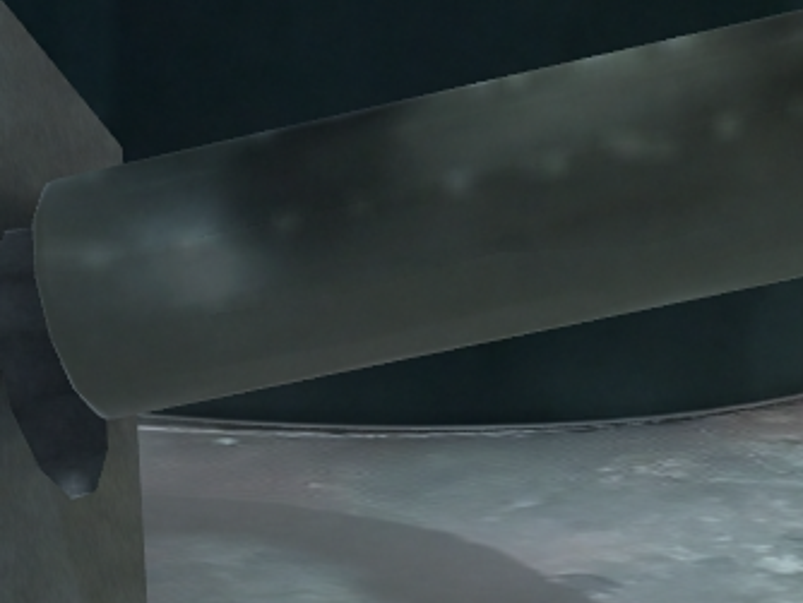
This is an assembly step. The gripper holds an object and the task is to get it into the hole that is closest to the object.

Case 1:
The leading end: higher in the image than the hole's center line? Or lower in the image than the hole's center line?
higher

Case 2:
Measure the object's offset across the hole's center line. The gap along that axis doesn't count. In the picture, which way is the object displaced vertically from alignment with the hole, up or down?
Up

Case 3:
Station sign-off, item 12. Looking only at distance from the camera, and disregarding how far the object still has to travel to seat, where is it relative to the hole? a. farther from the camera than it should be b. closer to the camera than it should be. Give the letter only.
a

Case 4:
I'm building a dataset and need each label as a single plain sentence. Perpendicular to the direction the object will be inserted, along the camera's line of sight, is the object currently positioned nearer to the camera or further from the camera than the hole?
It is positioned further from the camera.
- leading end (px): (75, 302)
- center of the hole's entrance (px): (51, 362)
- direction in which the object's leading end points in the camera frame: [-0.98, 0.21, 0.08]
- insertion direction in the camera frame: [-0.98, 0.21, 0.08]

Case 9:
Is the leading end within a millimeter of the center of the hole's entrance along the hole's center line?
no
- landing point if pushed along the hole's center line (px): (46, 308)
